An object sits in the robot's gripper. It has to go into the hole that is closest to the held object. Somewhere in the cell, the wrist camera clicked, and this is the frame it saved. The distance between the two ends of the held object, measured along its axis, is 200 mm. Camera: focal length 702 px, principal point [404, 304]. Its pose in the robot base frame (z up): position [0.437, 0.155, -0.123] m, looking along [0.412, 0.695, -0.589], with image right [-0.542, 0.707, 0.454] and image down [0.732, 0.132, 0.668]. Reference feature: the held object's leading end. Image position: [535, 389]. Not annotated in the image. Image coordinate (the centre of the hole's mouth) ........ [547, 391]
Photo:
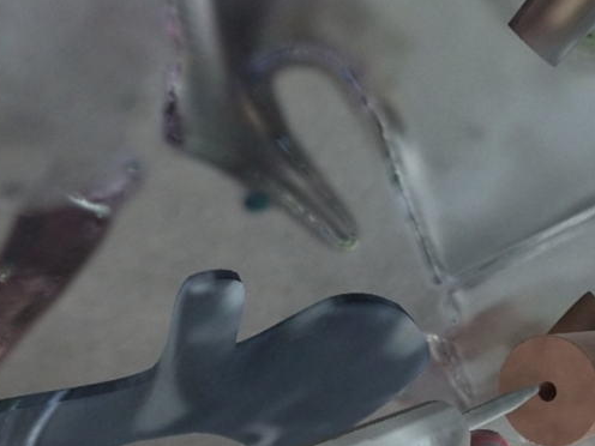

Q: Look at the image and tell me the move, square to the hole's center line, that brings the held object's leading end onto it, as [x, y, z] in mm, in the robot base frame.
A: [-1.9, 0.6, 3.2]

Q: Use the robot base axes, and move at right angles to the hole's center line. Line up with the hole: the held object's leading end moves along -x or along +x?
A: -x

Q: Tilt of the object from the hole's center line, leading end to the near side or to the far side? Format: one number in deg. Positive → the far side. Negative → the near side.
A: 4

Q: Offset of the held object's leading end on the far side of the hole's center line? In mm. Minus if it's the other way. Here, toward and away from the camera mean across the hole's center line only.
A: 3.4

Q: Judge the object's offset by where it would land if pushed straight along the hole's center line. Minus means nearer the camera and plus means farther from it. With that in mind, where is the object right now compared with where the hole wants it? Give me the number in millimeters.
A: +3.4 mm

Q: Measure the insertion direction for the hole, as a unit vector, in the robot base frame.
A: [0.00, 0.98, -0.20]

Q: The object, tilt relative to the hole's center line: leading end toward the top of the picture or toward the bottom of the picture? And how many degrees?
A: 5° up

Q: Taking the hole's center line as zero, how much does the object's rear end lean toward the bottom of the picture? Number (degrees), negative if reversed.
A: 5
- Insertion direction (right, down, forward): [0.60, 0.00, 0.80]
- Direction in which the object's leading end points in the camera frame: [0.53, -0.07, 0.85]
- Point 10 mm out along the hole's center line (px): [534, 394]
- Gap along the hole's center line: 1.9 mm
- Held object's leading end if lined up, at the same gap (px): [544, 392]
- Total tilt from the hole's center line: 7°
